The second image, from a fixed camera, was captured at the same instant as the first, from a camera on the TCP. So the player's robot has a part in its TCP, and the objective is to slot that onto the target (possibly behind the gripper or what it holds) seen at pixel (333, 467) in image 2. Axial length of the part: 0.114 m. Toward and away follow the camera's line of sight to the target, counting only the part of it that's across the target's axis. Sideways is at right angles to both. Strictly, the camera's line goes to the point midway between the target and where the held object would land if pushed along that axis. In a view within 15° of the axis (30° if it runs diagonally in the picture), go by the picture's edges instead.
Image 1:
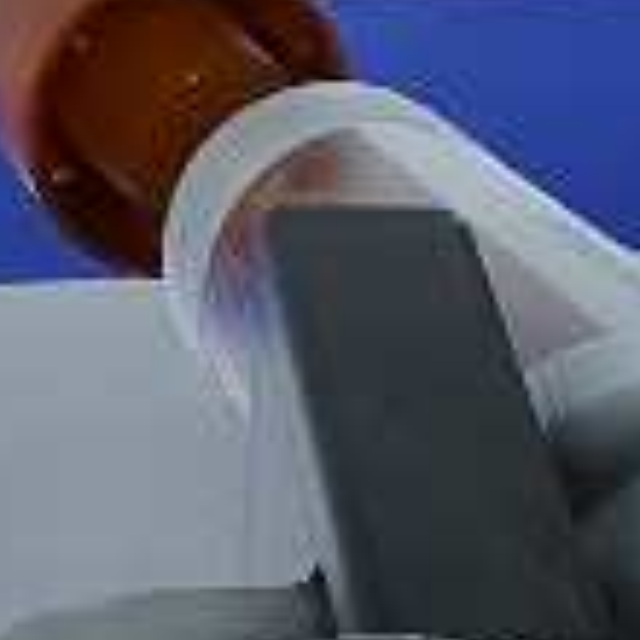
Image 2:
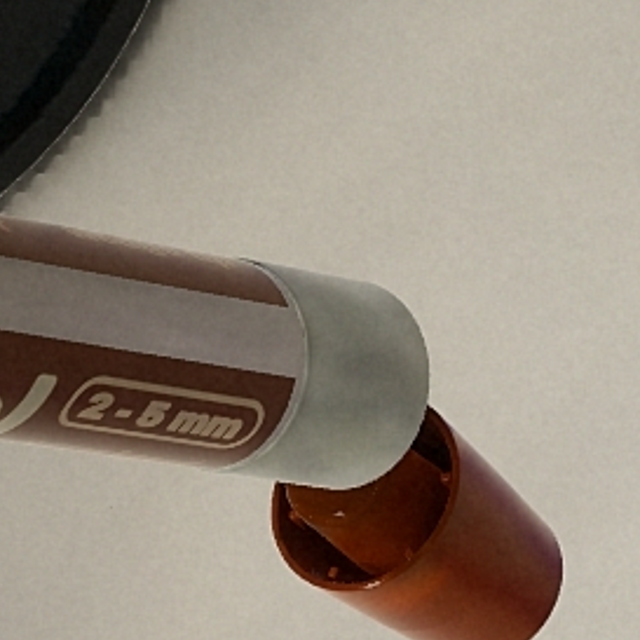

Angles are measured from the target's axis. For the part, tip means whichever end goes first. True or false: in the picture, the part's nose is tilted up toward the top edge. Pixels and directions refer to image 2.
True
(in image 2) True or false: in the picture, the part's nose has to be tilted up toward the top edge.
False
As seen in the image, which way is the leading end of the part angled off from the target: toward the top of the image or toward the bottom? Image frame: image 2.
top
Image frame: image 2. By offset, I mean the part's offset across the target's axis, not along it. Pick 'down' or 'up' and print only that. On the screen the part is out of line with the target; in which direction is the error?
up
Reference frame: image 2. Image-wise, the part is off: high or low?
High
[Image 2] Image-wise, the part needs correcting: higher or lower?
Lower
